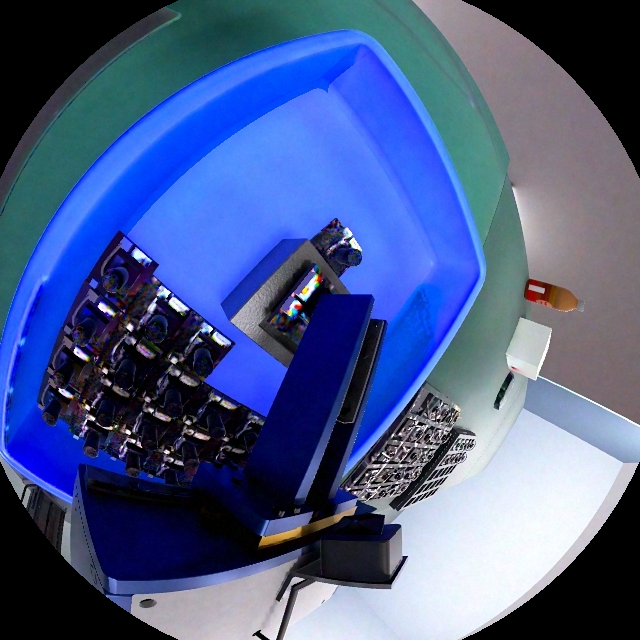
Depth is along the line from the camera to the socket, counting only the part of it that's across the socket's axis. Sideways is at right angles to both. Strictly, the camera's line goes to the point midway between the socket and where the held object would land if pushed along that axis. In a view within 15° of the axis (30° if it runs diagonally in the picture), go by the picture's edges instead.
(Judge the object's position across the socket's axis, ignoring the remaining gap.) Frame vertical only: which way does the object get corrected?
Toward the bottom
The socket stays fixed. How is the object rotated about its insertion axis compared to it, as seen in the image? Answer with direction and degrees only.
counterclockwise 3 degrees
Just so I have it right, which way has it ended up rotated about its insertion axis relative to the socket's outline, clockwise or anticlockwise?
Anticlockwise
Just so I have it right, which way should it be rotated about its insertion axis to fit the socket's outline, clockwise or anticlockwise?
Clockwise
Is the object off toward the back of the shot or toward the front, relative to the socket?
Toward the front
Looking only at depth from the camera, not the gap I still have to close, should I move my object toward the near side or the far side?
Toward the far side.
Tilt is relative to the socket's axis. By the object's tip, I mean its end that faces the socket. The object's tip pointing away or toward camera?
toward
